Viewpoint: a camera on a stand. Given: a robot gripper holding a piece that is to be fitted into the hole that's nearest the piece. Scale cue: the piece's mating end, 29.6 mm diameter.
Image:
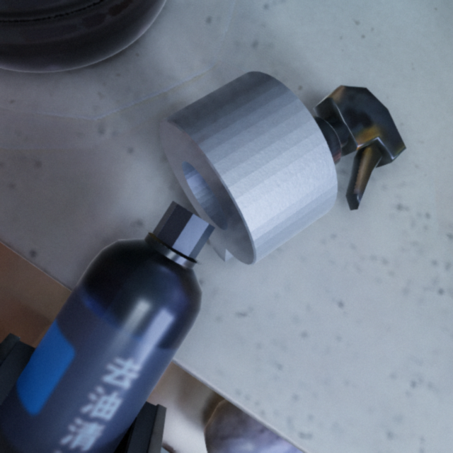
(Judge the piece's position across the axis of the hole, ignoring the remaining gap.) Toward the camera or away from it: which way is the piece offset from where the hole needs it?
Away

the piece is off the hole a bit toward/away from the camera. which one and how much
away, 8.5 mm

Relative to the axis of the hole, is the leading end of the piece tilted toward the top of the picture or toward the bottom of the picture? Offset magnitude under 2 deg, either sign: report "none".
up

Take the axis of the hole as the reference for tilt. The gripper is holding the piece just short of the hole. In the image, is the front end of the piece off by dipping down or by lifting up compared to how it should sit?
up

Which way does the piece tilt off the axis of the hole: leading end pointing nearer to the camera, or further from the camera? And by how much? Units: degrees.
10 deg nearer

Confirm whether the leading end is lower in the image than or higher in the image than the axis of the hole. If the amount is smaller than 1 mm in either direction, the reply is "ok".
lower

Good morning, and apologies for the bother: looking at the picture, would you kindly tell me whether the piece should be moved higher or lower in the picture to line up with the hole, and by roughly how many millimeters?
Higher, by 3.8 mm
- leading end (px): (194, 214)
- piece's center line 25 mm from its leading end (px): (161, 264)
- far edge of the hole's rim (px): (197, 201)
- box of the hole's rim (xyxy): [182, 161, 227, 230]
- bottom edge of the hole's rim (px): (225, 230)
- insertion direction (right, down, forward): [0.81, -0.54, 0.22]
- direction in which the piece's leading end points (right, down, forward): [0.54, -0.84, 0.02]
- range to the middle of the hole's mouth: 15.0 cm
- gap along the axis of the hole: 5.8 mm
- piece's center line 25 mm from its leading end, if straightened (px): (142, 247)
